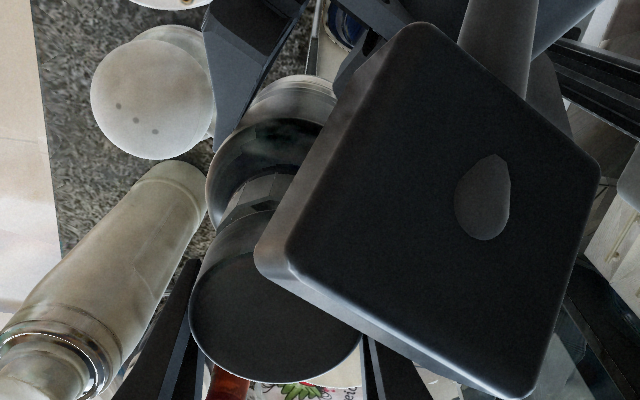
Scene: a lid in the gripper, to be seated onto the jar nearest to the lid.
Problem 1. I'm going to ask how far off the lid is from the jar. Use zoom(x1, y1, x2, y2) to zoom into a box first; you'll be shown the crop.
zoom(200, 160, 440, 400)
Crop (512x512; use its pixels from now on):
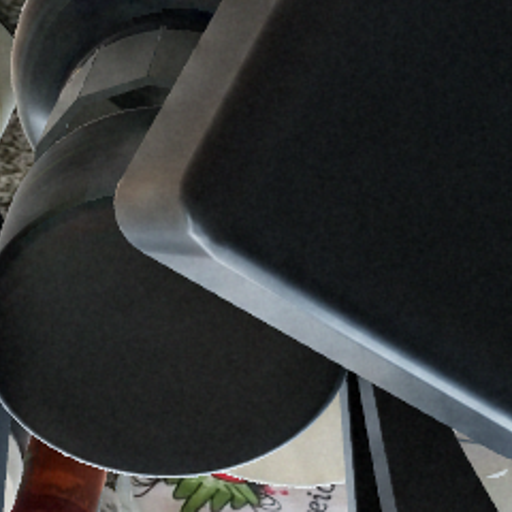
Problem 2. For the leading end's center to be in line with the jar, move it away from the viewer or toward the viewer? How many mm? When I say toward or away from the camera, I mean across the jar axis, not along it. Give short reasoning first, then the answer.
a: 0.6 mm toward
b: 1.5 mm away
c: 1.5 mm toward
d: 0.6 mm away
Leading end at (175, 247), jar at (167, 200)
Gap along the axis ≈ 8.7 mm
Pushed straight on, it lands at (181, 211)
Its miss has a component of 8.2 px away from the viewer
Scale that way ≈ 5.51 px/mm
Offset = 8.2 / 5.51 = 1.5 mm
=> c
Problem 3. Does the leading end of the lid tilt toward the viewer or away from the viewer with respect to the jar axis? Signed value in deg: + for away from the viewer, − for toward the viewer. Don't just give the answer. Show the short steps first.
Leading end at (175, 247)
20 mm back along its center line: (168, 348)
If it were straight, that would be at (158, 350)
The difference has a component of 2.5 px toward the viewer
At about 6.14 px/mm, that's 2.5 / 6.14 = 0.4 mm
Its tail end leans asin(0.4 / 20) = 1° that way, so its leading end points away from the viewer
=> 1
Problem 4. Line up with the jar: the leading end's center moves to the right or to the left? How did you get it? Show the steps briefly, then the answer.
Leading end at (175, 247), jar at (167, 200)
Gap along the axis ≈ 8.7 mm
Pushed straight on, it lands at (181, 211)
Its miss has a component of 15.3 px to the right
Scale that way ≈ 6.76 px/mm
Offset = 15.3 / 6.76 = 2.3 mm
=> Left
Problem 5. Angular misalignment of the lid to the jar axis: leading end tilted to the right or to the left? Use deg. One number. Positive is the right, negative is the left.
-3
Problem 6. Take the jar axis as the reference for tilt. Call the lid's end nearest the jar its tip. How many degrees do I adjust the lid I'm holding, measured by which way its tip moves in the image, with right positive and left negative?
3°
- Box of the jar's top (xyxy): [29, 80, 304, 306]
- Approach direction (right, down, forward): [0.03, -0.47, 0.88]
